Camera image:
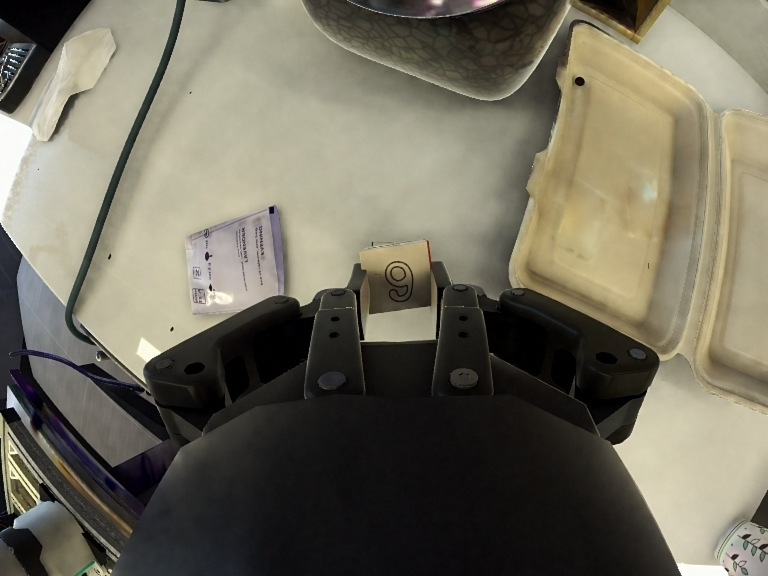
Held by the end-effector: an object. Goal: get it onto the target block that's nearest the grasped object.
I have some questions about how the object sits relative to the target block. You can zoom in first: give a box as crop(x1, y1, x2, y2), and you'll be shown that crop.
crop(310, 230, 420, 340)
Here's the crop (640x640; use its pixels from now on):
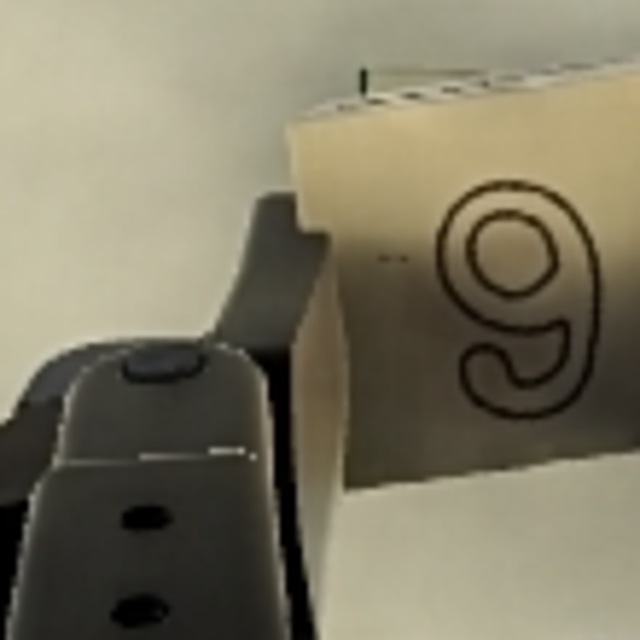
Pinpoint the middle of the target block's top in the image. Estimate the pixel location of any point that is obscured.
[517, 226]
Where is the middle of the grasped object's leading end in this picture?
[516, 237]
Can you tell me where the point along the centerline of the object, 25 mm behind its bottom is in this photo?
[516, 270]
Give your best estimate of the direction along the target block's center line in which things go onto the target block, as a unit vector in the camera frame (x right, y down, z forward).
[0.07, 0.04, 1.00]
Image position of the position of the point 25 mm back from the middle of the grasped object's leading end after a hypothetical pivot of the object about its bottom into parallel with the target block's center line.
[506, 207]
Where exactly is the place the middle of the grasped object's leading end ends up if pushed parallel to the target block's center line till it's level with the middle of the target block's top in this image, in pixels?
[518, 245]
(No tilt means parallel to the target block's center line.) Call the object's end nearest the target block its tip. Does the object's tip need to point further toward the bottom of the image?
Yes
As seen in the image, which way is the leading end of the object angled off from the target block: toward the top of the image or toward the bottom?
top
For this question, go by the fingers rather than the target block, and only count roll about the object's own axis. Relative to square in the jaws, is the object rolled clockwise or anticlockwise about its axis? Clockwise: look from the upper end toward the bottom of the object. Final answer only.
Anticlockwise
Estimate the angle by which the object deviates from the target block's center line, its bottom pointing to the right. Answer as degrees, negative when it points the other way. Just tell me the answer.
-2
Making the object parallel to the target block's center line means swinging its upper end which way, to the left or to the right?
Left
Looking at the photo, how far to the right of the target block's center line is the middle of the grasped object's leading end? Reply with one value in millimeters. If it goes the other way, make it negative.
0
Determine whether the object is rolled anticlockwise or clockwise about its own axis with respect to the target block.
Anticlockwise
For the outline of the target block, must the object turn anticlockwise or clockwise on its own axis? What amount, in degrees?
Clockwise, 10 degrees
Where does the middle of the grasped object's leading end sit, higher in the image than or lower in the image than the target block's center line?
Lower
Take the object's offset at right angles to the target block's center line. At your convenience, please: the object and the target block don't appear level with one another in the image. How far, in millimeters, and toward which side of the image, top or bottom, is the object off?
Toward the bottom, 2 mm
